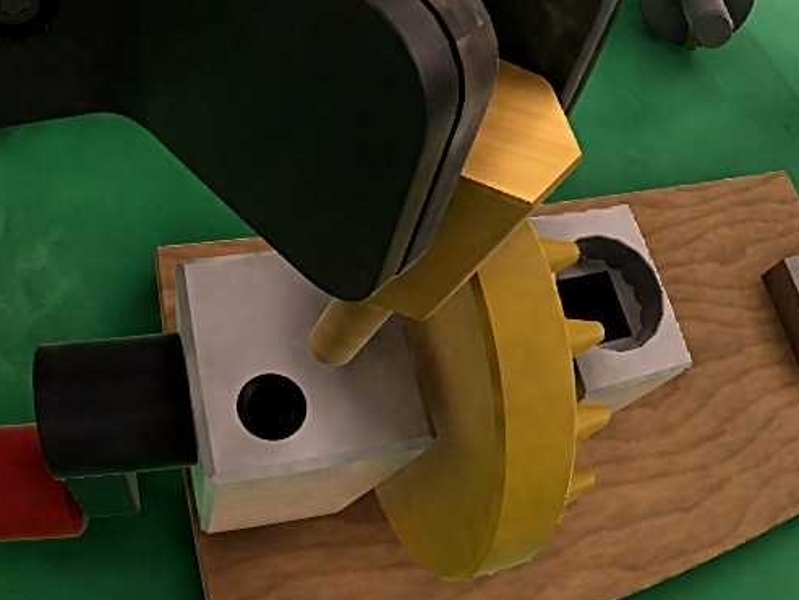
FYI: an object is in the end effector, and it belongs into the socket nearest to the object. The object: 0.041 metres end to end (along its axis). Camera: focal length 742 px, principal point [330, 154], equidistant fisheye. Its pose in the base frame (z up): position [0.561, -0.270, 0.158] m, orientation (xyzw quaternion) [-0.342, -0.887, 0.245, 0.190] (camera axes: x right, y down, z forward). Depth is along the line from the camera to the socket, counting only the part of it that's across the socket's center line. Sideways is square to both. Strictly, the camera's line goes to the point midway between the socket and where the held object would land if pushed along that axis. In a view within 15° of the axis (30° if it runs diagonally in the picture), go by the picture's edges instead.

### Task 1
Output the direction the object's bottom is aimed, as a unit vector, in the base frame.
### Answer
[0.02, -0.07, -1.00]
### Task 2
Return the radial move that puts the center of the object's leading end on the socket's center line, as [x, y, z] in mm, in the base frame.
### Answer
[6.4, -0.6, 0.0]
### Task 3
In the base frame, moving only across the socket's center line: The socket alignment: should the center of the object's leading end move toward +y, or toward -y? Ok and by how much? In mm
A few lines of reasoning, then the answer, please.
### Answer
Move to the right ≈ -3.0 mm, along [-0.39, 0.92, 0.00]
Move further from the camera ≈ -5.7 mm, along [-0.92, -0.39, 0.00]
y: -3.0 × 0.92 + -5.7 × -0.39 = -0.5 mm
Final answer: 0.5 mm -y
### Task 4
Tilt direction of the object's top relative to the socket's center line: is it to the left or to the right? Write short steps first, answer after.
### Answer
Bottom at [331, 345]
30 mm back along its center line: [433, 210]
If it were straight, that would be at [405, 195]
The difference has a component of 31.1 px to the right
At about 14.53 px/mm, that's 31.1 / 14.53 = 2.1 mm
Its top leans asin(2.1 / 30) = 4° that way, so its bottom points to the left
Final answer: Right
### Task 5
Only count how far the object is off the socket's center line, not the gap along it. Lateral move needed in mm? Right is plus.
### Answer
-3.0 mm
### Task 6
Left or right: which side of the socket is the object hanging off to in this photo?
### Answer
right
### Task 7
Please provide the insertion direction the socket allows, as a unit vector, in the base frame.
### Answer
[0.00, 0.00, -1.00]
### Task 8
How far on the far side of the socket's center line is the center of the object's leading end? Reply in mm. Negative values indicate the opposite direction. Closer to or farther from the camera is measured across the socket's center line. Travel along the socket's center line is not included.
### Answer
5.7
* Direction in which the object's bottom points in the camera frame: [-0.23, 0.53, 0.82]
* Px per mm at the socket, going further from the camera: 8.4
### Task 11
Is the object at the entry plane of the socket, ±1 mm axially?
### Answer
No
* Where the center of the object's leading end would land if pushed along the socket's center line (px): [315, 375]
